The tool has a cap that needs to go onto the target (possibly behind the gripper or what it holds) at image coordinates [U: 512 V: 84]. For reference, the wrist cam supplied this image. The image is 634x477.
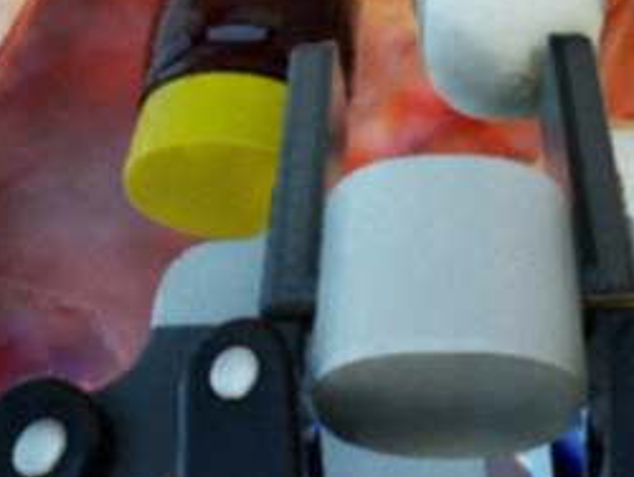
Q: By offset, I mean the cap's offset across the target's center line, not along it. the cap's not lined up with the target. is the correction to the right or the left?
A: to the right
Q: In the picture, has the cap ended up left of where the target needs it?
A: Yes
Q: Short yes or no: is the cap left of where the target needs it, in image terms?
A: Yes
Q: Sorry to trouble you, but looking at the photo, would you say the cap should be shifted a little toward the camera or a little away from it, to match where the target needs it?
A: toward
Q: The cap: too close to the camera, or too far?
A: Too far
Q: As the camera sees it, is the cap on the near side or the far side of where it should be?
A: the far side
